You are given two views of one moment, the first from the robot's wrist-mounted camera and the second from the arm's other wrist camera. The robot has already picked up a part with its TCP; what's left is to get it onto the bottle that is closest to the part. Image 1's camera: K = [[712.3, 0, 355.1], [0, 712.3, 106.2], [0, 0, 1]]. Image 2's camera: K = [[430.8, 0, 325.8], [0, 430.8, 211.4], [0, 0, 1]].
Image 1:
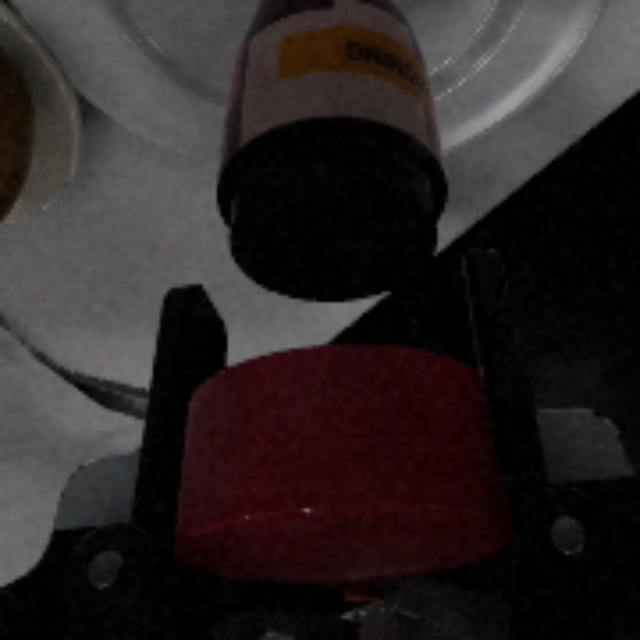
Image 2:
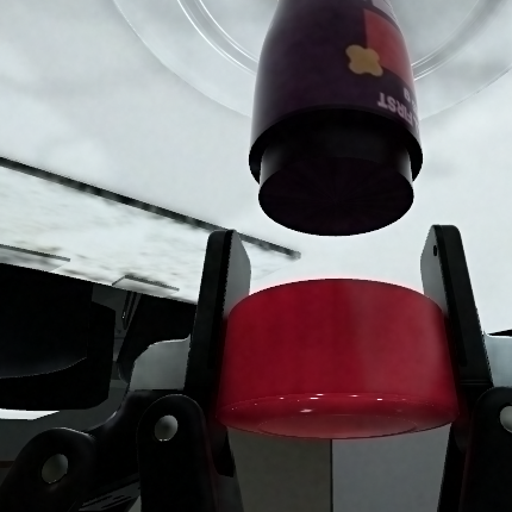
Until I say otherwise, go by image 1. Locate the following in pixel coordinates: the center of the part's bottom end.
(340, 405)
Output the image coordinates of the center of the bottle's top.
(334, 245)
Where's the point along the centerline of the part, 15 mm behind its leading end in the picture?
(344, 505)
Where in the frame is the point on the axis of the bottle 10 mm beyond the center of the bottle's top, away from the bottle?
(335, 288)
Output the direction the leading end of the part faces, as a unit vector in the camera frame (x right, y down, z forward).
[-0.05, -0.74, 0.67]
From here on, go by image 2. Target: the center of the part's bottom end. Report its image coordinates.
(335, 323)
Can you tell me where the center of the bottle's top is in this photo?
(335, 202)
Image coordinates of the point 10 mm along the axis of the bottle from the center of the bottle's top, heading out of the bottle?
(336, 235)
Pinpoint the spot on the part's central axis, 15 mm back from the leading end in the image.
(336, 390)
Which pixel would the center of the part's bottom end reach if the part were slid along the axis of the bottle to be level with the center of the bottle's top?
(333, 203)
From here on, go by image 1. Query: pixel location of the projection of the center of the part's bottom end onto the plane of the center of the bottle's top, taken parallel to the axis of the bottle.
(336, 244)
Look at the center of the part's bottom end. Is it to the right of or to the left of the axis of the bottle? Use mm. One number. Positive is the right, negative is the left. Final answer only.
0.5
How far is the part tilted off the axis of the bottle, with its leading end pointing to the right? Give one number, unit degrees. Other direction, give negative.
0
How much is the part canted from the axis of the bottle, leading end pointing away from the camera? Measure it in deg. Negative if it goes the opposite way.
-5
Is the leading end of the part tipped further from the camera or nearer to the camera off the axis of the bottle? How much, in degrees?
5° nearer
